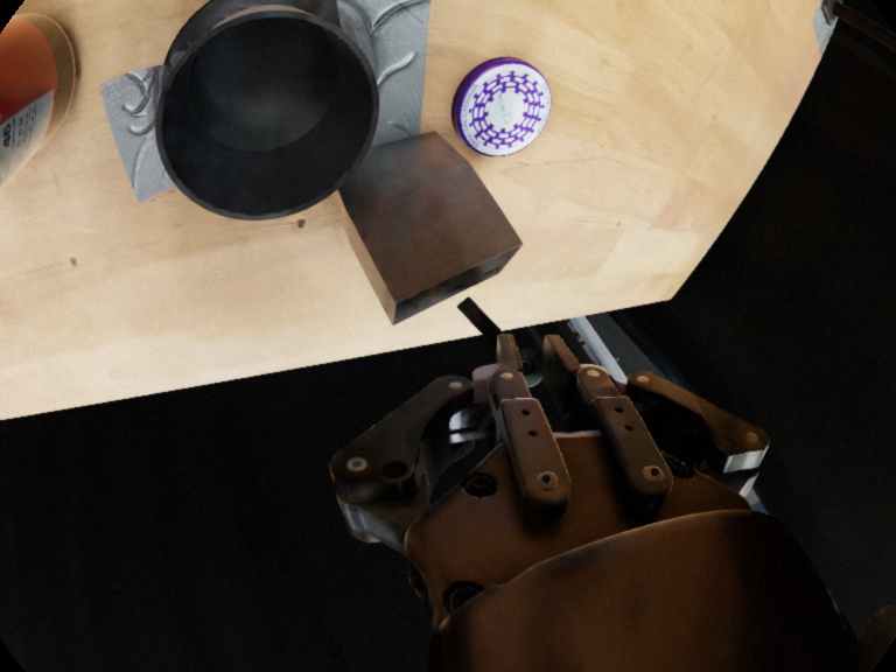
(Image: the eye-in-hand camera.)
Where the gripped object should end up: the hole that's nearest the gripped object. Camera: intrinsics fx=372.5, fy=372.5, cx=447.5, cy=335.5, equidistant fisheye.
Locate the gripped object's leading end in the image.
(462, 301)
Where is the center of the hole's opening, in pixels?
(454, 289)
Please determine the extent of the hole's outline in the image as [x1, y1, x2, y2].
[444, 284, 463, 294]
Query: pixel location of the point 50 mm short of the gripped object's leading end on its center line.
(533, 376)
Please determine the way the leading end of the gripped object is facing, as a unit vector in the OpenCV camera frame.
[-0.68, -0.72, 0.11]
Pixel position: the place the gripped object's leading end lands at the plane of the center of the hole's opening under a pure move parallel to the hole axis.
(454, 288)
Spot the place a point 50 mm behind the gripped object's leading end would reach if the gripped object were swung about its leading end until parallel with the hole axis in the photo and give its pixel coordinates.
(513, 391)
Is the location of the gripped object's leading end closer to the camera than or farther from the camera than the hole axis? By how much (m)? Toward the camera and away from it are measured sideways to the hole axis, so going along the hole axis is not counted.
Hard to tell from this view: somewhere between 0.0070 m closer and 0.0050 m farther. A closer look or another angle would help.
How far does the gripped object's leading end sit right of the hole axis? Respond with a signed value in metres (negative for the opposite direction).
0.0004
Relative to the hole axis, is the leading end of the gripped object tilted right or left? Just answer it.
left
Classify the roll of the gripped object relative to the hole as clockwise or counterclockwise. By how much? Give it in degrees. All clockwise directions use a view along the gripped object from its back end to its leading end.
Unclear from this view: somewhere between 6 deg clockwise and 27 deg counterclockwise. A closer look or another angle would help.
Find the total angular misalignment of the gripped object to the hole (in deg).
14 deg
